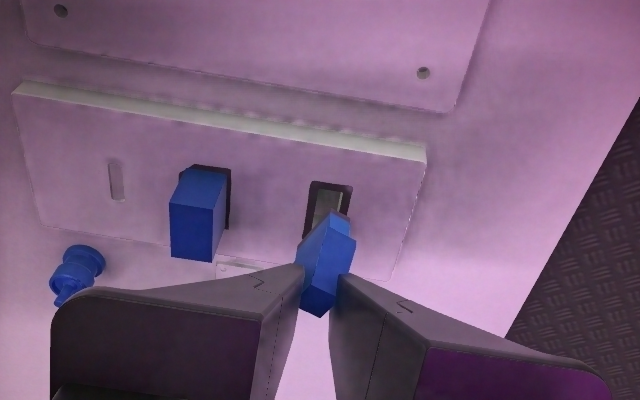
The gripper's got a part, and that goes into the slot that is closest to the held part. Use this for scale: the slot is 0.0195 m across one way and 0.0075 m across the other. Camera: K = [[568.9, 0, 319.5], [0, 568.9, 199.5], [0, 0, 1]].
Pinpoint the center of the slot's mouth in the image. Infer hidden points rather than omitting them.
x=326, y=215
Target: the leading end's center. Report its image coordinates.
x=323, y=232
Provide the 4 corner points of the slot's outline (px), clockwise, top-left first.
x=318, y=188, x=343, y=192, x=333, y=240, x=309, y=236
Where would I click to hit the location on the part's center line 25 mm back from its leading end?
x=315, y=299
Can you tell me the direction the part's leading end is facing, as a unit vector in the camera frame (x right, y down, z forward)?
[0.08, -0.64, 0.77]
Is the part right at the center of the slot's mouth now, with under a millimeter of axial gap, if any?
no
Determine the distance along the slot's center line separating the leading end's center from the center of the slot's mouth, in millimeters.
10 mm
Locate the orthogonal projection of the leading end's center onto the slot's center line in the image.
x=323, y=236
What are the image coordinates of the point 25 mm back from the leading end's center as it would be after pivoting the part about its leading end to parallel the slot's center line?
x=315, y=297
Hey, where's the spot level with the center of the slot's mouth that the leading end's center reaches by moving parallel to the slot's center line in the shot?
x=325, y=210
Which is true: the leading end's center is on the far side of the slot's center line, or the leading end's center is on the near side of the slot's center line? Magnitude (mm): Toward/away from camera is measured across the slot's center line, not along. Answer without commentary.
near side, 2 mm
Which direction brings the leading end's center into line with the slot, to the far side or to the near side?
far side
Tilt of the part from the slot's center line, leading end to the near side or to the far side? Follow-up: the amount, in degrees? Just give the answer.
near side, 1°
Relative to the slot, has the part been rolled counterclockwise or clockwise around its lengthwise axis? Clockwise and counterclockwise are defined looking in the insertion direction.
clockwise
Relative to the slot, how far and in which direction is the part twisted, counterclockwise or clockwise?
It's twisted 24° clockwise.
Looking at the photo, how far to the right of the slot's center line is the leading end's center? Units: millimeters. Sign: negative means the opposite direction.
0
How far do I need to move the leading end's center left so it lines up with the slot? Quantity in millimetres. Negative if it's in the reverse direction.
0
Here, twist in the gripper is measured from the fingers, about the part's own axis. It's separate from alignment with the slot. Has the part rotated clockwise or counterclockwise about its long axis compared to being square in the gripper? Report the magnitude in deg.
clockwise, 23°
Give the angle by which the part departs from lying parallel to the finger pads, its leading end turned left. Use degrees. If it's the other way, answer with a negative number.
-1
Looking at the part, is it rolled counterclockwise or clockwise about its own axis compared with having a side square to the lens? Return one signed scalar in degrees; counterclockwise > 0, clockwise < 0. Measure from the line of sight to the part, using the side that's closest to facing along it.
-28
